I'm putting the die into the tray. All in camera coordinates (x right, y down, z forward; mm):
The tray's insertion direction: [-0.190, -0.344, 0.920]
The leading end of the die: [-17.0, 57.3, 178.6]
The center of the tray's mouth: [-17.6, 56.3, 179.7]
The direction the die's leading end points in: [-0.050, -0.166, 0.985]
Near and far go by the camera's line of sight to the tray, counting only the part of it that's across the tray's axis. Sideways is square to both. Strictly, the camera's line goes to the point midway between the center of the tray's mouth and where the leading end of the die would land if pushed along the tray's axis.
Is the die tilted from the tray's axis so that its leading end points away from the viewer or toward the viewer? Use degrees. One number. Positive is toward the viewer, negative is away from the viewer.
-12
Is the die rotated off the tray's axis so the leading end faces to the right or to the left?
right
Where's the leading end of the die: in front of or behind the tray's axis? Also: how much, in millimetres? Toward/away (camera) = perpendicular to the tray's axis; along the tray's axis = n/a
behind, 0.5 mm
